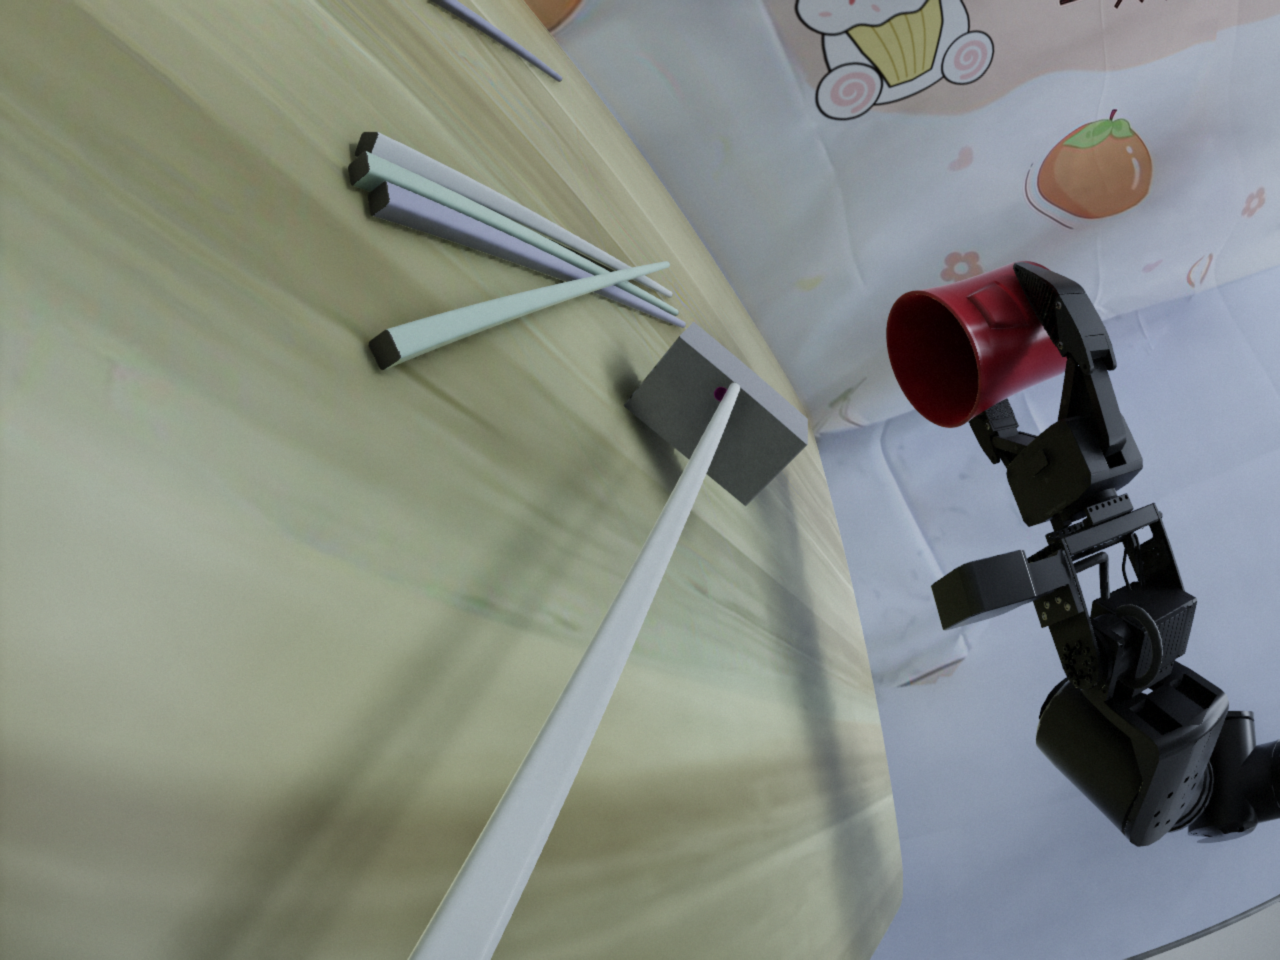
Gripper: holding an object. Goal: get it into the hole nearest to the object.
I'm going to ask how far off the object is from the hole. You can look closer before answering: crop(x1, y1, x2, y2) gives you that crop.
crop(690, 330, 790, 430)
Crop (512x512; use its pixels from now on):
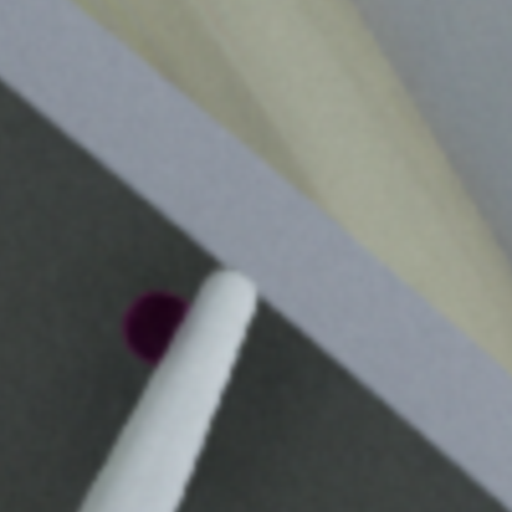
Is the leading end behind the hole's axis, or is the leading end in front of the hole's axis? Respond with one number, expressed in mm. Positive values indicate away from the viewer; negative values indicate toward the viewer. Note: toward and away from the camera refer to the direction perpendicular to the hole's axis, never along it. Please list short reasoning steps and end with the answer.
Leading end at (230, 292), hole at (161, 328)
Gap along the axis ≈ 6.1 mm
Pushed straight in, it lands at (239, 270)
Its miss has a component of 84.5 px toward the viewer
Scale that way ≈ 12.7 px/mm
Offset = 84.5 / 12.7 = 6.7 mm
Answer: -6.7
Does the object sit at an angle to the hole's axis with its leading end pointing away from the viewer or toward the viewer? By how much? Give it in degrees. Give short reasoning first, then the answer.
If it were straight, the object would be seen about 17° from end-on
It's seen about 17° from end-on
Its back end leans 17 - 17 = 0°
Answer: 0°
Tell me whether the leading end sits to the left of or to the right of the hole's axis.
Right
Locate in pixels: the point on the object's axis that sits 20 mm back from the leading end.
(193, 373)
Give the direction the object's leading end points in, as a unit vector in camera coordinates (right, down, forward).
[0.27, -0.41, 0.87]
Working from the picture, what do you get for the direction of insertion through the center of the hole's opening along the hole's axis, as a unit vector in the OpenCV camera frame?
[0.25, -0.41, 0.87]
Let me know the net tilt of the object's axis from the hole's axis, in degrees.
1
